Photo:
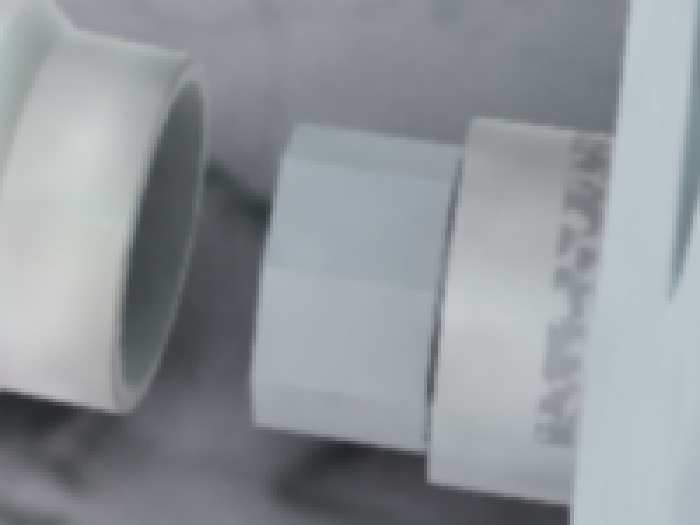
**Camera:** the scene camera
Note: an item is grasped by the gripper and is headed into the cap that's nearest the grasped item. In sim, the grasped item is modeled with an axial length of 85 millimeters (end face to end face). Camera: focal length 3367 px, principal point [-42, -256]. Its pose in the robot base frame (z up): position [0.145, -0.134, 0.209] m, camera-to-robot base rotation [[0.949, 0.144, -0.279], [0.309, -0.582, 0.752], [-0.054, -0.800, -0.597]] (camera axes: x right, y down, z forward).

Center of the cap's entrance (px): [163, 234]
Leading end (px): [275, 272]
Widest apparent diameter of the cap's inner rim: 318 px
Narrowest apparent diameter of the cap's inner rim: 56 px
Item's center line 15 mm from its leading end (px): [465, 301]
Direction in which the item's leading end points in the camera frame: [-0.97, -0.12, 0.20]
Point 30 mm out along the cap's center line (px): [538, 314]
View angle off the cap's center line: 80 degrees
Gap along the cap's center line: 9.1 mm
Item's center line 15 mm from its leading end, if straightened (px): [462, 312]
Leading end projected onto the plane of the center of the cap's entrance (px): [163, 248]
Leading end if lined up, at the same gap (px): [275, 258]
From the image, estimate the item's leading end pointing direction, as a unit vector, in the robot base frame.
[-1.00, -0.08, 0.02]
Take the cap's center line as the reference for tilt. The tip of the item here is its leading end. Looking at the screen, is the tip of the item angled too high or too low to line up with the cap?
Too low
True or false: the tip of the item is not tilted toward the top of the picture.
True
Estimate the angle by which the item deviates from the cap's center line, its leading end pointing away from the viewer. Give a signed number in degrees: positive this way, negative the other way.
-3
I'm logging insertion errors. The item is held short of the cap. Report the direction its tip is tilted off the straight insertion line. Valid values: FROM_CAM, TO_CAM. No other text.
TO_CAM
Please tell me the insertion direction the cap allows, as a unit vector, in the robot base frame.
[-1.00, 0.00, 0.03]
